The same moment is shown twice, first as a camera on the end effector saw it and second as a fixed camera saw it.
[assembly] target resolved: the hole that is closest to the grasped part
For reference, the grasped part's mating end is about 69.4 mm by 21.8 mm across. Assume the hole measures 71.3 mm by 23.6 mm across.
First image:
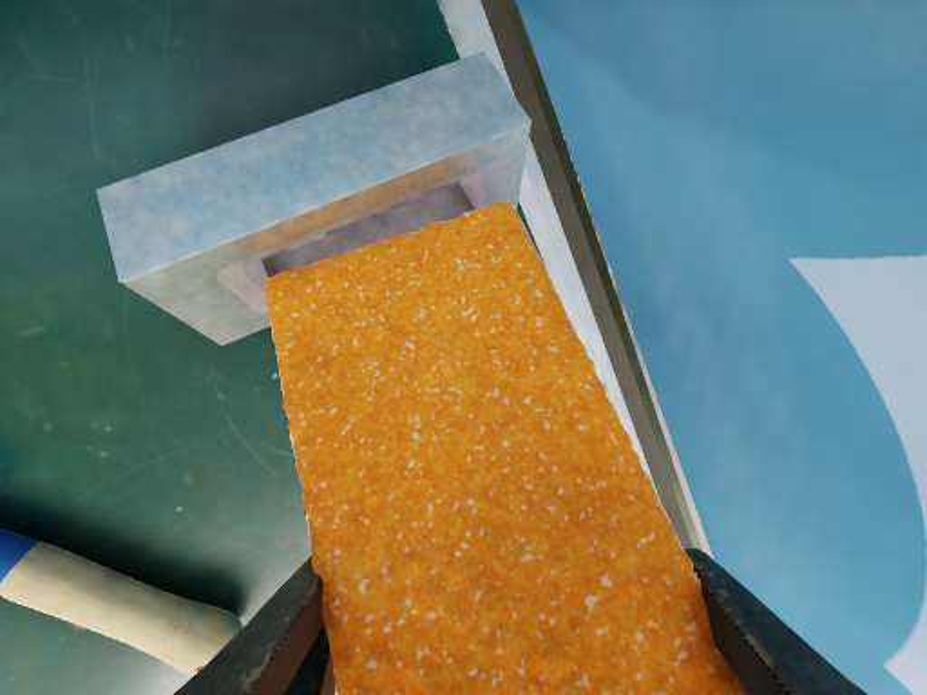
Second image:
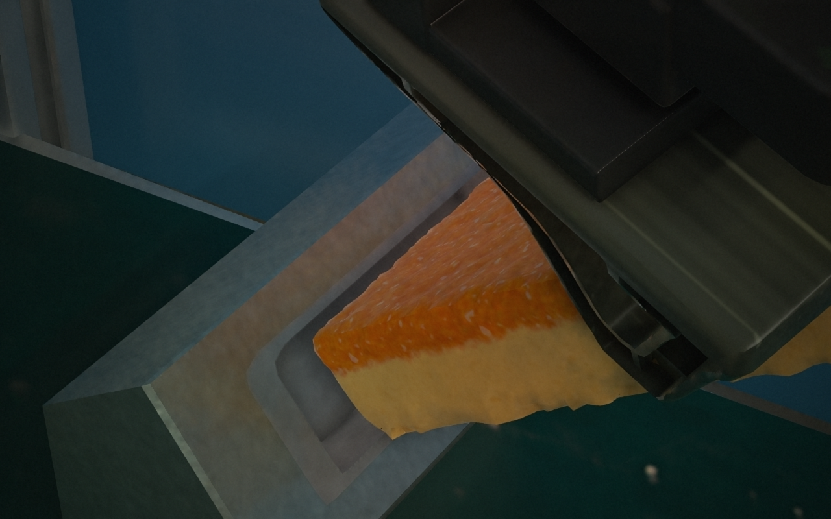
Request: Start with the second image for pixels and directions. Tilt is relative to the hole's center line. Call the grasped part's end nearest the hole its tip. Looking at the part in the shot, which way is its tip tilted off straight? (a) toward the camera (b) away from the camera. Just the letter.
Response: b

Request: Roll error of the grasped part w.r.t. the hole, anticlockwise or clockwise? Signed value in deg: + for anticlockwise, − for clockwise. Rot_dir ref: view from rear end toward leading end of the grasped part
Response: +2

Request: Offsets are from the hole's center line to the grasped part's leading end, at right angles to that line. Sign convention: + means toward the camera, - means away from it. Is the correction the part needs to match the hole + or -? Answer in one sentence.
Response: The correction is +.

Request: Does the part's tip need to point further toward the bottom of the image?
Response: No

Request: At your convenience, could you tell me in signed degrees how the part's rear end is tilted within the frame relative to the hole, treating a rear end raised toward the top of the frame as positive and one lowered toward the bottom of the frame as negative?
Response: +2°

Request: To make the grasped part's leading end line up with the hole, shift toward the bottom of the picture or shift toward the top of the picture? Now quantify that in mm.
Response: Down, 3.4 mm
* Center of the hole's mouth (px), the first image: (375, 240)
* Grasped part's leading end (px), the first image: (396, 256)
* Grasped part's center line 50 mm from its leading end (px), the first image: (451, 422)
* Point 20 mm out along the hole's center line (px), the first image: (402, 296)
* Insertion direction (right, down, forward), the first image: [-0.43, -0.85, 0.30]
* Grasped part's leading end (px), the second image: (465, 273)
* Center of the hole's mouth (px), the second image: (426, 302)
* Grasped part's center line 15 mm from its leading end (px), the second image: (519, 259)
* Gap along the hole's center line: 9.2 mm
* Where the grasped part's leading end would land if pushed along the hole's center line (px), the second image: (429, 282)
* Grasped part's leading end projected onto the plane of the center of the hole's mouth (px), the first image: (383, 231)

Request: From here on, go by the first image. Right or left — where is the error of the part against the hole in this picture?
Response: Right

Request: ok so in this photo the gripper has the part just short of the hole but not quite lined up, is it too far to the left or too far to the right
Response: too far to the right
